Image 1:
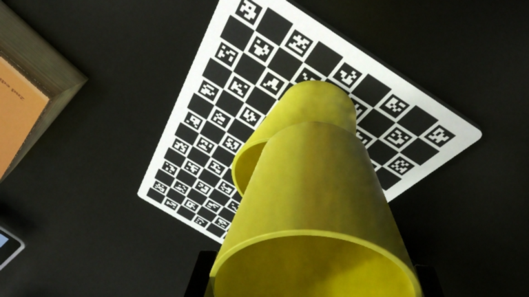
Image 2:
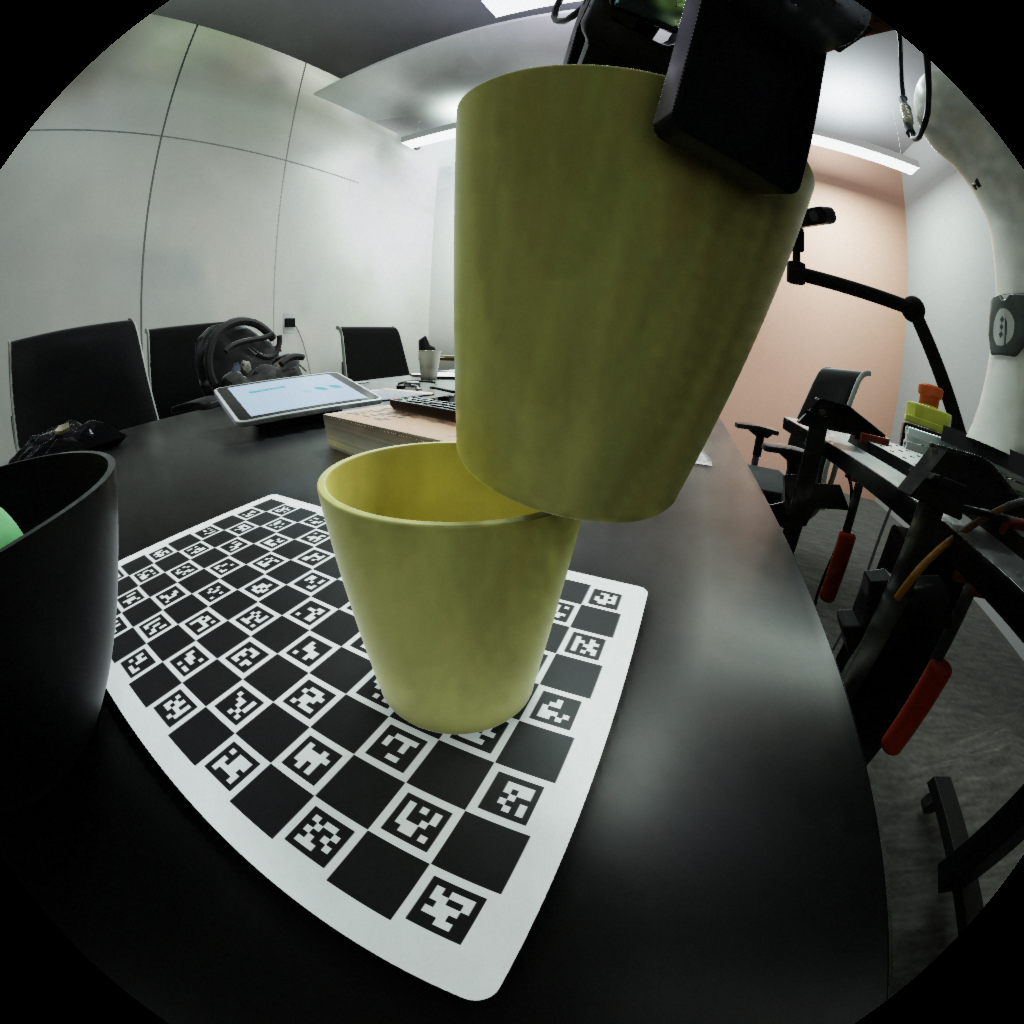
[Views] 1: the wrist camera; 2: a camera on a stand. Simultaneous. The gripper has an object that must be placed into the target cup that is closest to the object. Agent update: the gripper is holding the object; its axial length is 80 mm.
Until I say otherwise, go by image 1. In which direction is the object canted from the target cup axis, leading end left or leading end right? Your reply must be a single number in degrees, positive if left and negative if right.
10
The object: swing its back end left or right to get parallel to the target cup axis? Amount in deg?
Left, 10°
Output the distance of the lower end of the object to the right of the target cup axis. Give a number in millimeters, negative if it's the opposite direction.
8.4
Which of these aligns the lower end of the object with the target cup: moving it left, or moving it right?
Left
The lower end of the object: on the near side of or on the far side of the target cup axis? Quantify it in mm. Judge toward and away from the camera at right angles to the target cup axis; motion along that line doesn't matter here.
Near side, 31.9 mm
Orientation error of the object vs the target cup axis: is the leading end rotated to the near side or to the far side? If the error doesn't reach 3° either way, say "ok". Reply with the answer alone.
Far side
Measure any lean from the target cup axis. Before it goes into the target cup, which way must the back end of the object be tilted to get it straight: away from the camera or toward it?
The back end must be tilted 7° away from the camera.
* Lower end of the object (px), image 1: [314, 164]
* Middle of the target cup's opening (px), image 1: [290, 187]
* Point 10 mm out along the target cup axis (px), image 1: [286, 199]
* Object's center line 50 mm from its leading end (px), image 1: [312, 237]
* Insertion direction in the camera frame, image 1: [0.30, -0.64, 0.70]
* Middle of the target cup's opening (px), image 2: [453, 470]
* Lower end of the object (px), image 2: [568, 462]
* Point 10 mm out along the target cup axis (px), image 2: [453, 436]
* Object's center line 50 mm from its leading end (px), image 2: [612, 267]
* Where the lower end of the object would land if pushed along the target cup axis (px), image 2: [565, 488]
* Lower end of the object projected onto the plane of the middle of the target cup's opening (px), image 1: [316, 156]
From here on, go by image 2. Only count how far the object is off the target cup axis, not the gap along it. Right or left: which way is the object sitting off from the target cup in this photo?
right
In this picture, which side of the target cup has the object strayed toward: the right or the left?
It has strayed toward the right.
